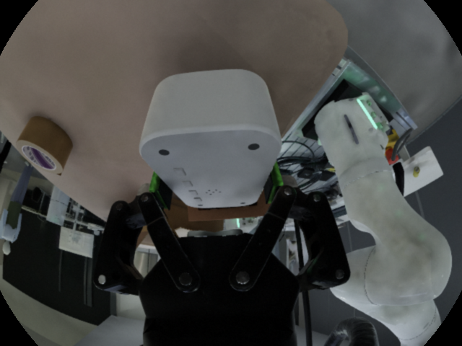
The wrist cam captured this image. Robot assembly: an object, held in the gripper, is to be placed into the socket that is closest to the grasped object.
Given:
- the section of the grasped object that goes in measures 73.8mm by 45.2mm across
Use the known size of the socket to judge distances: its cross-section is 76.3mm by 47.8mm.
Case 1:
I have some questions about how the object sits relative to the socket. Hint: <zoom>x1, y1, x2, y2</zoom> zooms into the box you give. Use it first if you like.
<zoom>80, 50, 300, 270</zoom>
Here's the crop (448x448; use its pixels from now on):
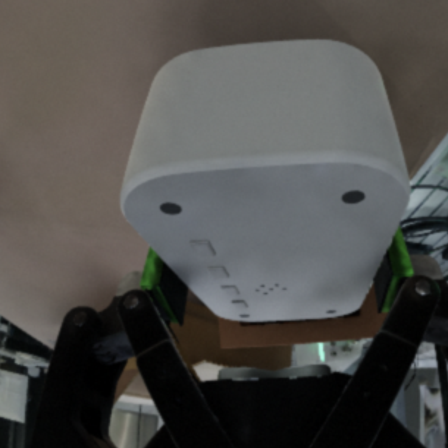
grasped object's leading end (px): (287, 281)
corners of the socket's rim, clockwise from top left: (233, 252), (351, 236), (360, 316), (239, 326)
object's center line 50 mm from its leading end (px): (280, 244)
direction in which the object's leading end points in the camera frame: [0.01, 0.41, 0.91]
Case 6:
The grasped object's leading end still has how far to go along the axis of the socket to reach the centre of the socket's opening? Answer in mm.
Unclear from this far: about 9 to 32 mm. A closer look would settle it.
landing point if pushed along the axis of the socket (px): (295, 283)
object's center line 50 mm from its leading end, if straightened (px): (254, 276)
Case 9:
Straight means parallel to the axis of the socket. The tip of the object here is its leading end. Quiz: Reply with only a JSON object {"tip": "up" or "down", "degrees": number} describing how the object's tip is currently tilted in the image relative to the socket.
{"tip": "down", "degrees": 18}
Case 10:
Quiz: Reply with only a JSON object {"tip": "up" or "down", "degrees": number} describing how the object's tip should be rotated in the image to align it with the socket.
{"tip": "up", "degrees": 18}
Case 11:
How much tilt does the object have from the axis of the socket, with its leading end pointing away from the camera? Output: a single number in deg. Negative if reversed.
10
